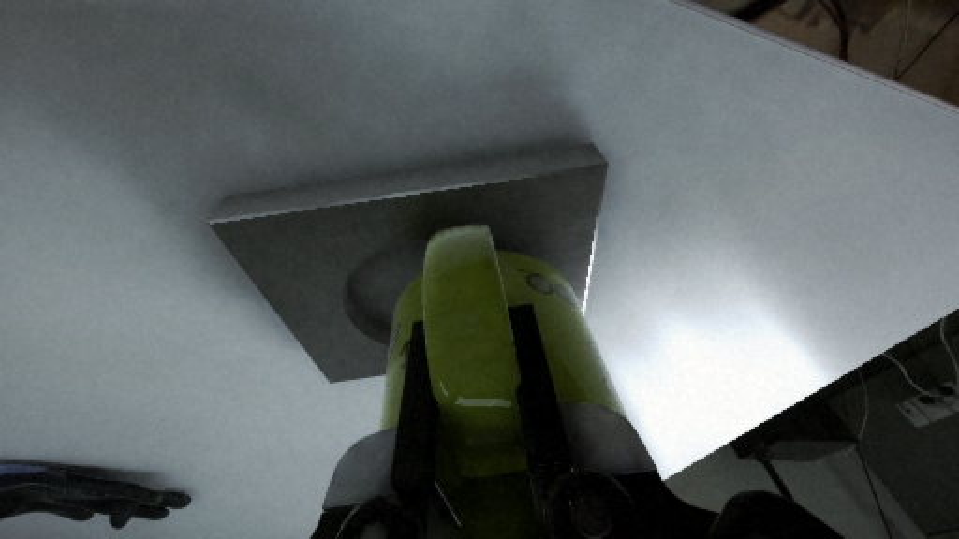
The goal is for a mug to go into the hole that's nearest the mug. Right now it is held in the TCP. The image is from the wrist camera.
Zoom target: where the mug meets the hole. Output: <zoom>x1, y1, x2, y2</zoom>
<zoom>230, 39, 730, 539</zoom>
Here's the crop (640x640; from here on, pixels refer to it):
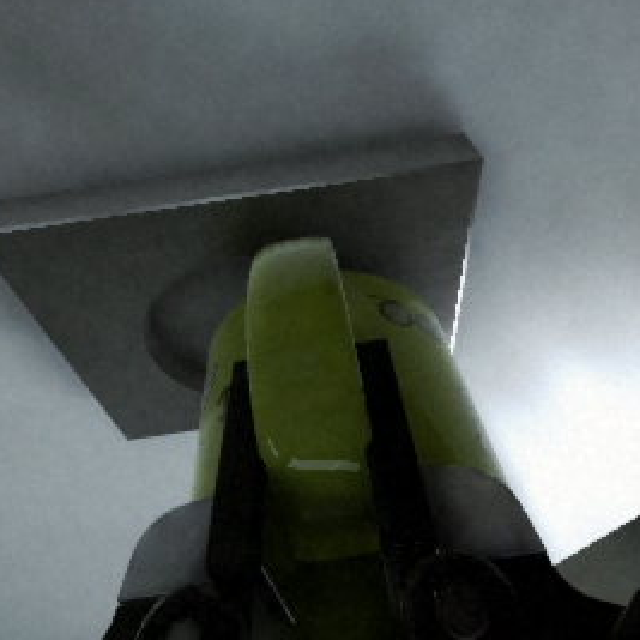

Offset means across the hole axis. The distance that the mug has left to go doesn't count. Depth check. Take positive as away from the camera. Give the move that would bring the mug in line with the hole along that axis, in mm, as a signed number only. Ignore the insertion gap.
+11

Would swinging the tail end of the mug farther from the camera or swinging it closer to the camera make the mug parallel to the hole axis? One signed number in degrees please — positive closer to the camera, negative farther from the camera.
-3

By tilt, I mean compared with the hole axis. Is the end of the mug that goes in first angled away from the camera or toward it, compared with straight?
away
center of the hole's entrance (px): (253, 339)
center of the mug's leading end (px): (327, 362)
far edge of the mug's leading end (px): (327, 429)
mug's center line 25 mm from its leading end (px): (335, 422)
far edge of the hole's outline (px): (262, 399)
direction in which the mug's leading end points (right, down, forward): [-0.09, -0.64, 0.76]
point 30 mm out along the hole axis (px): (254, 401)
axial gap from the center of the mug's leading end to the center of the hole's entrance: 24 mm
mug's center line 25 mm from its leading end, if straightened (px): (336, 424)
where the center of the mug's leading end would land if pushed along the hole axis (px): (319, 314)
